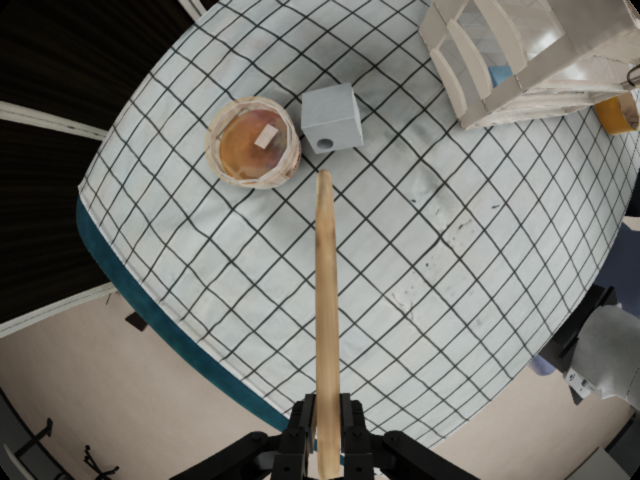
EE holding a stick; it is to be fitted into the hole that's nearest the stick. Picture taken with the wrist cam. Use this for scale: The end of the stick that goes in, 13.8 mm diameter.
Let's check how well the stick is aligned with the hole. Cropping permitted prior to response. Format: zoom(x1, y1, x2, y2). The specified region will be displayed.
zoom(240, 110, 370, 240)
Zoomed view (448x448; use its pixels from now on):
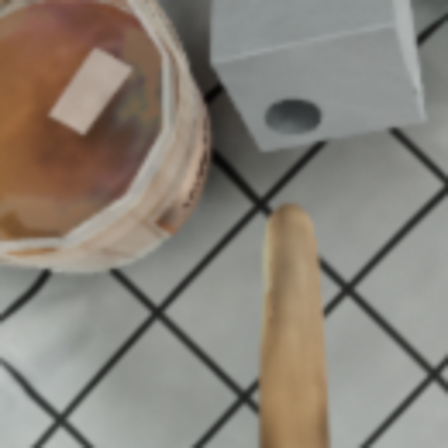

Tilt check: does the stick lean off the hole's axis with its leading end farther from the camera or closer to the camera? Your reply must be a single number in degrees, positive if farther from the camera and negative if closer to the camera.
2

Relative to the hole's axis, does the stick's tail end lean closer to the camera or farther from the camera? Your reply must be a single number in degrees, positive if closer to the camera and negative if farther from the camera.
2

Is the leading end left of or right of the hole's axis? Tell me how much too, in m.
0.0015 m left

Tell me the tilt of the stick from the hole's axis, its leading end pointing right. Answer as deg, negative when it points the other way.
0

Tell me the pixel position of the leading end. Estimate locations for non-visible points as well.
(289, 210)

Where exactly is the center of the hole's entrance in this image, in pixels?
(293, 117)

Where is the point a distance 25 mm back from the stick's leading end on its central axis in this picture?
(291, 301)

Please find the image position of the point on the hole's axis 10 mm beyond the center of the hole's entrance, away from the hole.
(294, 148)

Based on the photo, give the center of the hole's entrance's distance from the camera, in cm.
24.1 cm

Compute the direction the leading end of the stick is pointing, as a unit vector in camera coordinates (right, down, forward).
[-0.01, -0.94, 0.35]

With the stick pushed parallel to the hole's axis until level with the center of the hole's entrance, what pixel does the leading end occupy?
(287, 115)
